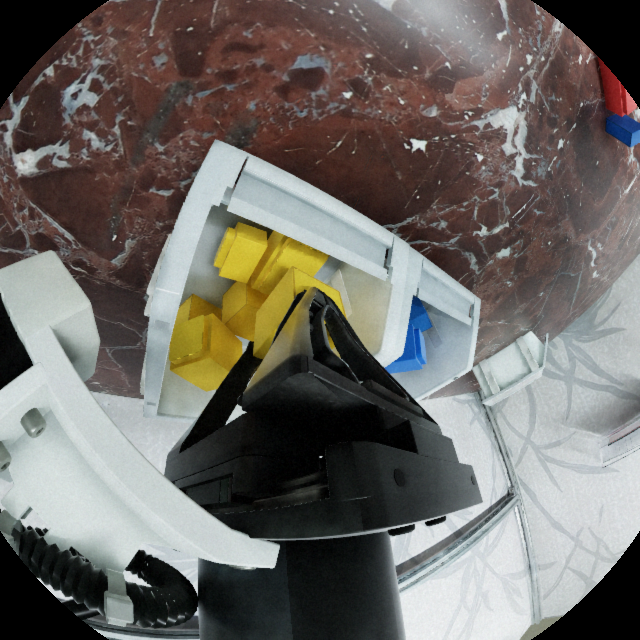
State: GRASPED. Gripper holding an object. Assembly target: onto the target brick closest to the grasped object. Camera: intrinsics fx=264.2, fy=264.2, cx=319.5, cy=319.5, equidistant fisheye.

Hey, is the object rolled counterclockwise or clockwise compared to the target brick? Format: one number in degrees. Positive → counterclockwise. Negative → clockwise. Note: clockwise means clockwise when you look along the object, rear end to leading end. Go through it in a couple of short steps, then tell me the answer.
Across its leading end, its midline runs from [272, 290] to [319, 313]
Matched to the target brick, that would run from [271, 292] to [320, 311]
So it's rolled about 4° clockwise
Final answer: -4

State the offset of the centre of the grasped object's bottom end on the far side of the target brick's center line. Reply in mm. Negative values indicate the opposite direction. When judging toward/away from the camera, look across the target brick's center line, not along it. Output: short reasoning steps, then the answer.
Leading end at [296, 302], target brick at [292, 274]
Gap along the axis ≈ 17.1 mm
Pushed straight on, it lands at [293, 281]
Its miss has a component of 6.8 px to the far side
Scale that way ≈ 1.2 px/mm
Offset = 6.8 / 1.2 = 5.7 mm
Final answer: 5.7

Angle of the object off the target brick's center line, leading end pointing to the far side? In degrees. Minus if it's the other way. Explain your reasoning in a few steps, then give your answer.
If it were straight, the object would be seen about 49° from end-on
It's seen about 40° from end-on
Its rear end leans 49 - 40 = 9° to the near side, so its leading end points to the far side
Final answer: 9

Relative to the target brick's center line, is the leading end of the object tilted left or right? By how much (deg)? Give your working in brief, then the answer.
Leading end at [296, 302]
10 mm back along its center line: [297, 314]
If it were straight, that would be at [299, 316]
The difference has a component of 1.3 px left
At about 1.85 px/mm, that's 1.3 / 1.85 = 0.7 mm
Its rear end leans asin(0.7 / 10) = 4° that way, so its leading end points right
Final answer: 4° right
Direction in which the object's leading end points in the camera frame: [-0.11, -0.70, 0.71]
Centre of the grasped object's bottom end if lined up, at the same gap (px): [295, 295]
